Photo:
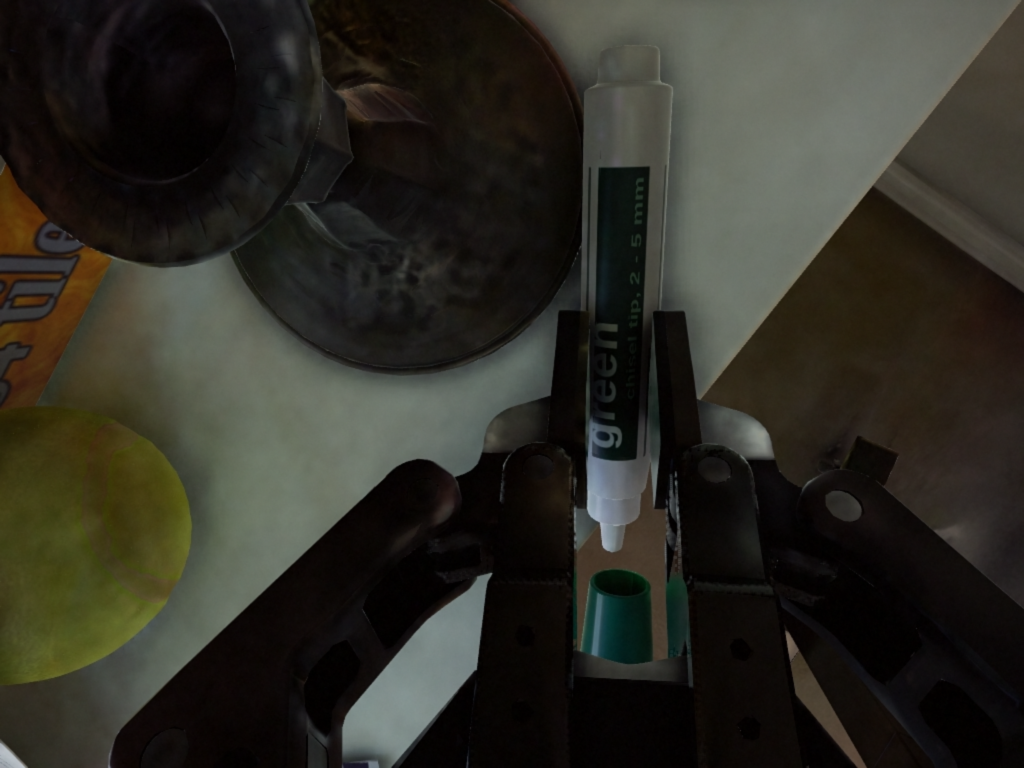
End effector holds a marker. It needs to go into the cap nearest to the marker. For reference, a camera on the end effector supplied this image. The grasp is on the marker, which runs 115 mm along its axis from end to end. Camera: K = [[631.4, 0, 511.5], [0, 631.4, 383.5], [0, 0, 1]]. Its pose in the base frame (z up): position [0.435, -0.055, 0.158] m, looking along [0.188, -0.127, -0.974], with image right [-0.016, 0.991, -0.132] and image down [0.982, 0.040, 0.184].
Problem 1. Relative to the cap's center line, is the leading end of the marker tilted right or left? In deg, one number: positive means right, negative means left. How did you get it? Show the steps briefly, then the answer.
Leading end at (612, 552)
50 mm back along its center line: (618, 369)
If it were straight, that would be at (621, 359)
The difference has a component of 1.9 px left
At about 4.32 px/mm, that's 1.9 / 4.32 = 0.4 mm
Its rear end leans asin(0.4 / 50) = 0° that way
Answer: 0
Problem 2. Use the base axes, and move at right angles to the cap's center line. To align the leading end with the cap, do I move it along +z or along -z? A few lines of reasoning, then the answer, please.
Move right ≈ 2.4 mm, along [0.00, 1.00, 0.05]
Move farther from the camera ≈ -5.0 mm, along [0.00, 0.05, -1.00]
z: 2.4 × 0.05 + -5.0 × -1.0 = 5.1 mm
Answer: +z
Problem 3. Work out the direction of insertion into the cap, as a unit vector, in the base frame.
[1.00, 0.00, 0.00]
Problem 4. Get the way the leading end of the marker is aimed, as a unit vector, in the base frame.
[0.98, 0.02, -0.18]
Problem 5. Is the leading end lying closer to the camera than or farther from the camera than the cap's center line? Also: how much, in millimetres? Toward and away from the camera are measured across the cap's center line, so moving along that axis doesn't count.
farther, 5.0 mm
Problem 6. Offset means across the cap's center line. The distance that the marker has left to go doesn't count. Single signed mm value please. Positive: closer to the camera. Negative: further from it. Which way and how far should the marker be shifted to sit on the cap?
5.0
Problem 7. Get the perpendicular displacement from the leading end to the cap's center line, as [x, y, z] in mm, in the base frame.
[0.0, 2.1, 5.1]
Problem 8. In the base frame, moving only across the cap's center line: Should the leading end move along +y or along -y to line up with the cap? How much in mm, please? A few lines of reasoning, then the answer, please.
Move right ≈ 2.4 mm, along [0.00, 1.00, 0.05]
Move farther from the camera ≈ -5.0 mm, along [0.00, 0.05, -1.00]
y: 2.4 × 1.0 + -5.0 × 0.05 = 2.2 mm
Answer: +y, 2.2 mm
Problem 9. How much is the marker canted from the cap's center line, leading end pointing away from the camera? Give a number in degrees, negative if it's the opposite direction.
11
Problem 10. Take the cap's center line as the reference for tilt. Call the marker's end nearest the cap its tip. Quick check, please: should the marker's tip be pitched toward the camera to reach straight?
Yes
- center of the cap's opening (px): (620, 582)
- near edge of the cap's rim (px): (619, 595)
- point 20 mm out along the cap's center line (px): (624, 506)
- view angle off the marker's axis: 54 degrees
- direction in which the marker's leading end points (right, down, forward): [0.03, 0.93, 0.36]
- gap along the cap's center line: 5.5 mm
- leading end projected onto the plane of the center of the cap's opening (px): (611, 572)
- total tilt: 11 degrees
